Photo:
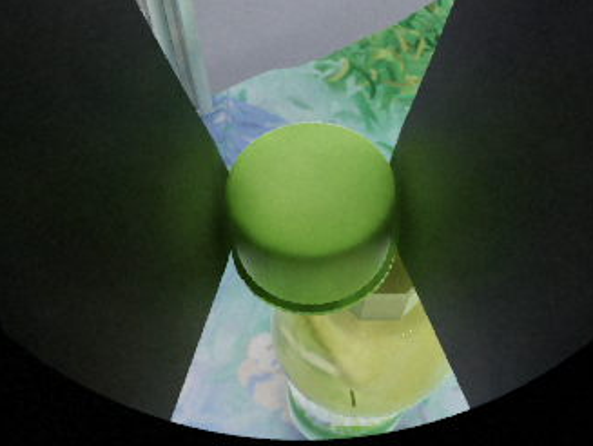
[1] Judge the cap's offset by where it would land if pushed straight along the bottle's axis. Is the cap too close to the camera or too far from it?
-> Too close
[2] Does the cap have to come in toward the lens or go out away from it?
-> out
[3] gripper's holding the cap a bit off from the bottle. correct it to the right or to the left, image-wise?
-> to the right
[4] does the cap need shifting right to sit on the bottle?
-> yes
